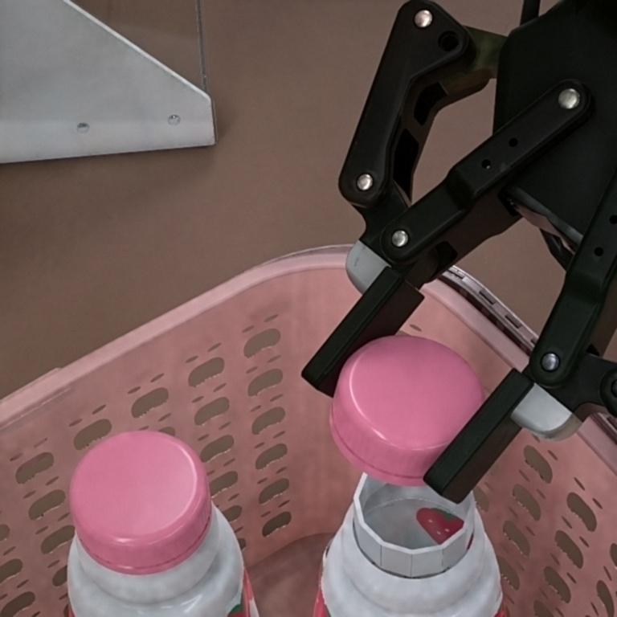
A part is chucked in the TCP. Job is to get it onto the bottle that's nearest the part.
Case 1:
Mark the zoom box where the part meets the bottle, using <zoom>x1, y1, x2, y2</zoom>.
<zoom>240, 307, 550, 617</zoom>
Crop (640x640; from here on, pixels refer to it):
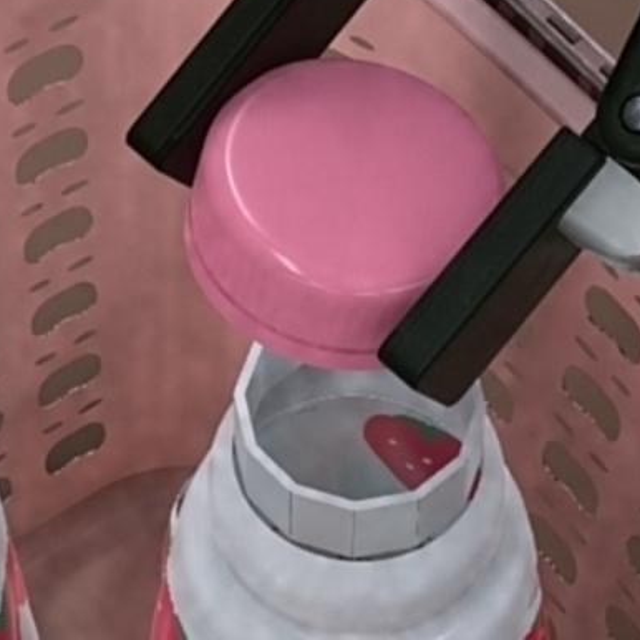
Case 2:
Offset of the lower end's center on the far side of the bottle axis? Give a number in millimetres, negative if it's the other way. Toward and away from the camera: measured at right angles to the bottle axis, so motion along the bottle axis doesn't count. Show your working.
Lower end at [335, 245], bottle at [360, 399]
Gap along the axis ≈ 31.9 mm
Pushed straight on, it lands at [331, 371]
Its miss has a component of 27.4 px to the far side
Scale that way ≈ 6.27 px/mm
Offset = 27.4 / 6.27 = 4.4 mm
Final answer: 4.4
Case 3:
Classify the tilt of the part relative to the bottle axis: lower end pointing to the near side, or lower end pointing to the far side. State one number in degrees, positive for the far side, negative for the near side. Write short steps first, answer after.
If it were straight, the part would be seen about 33° from end-on
It's seen about 39° from end-on
Its top leans 39 - 33 = 6° to the far side, so its lower end points to the near side
Final answer: -6
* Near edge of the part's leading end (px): [332, 369]
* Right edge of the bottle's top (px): [485, 405]
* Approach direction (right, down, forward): [0.02, 0.60, 0.80]
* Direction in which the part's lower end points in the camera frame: [-0.14, 0.65, 0.74]
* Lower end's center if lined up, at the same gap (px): [365, 274]
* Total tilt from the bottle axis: 11 degrees
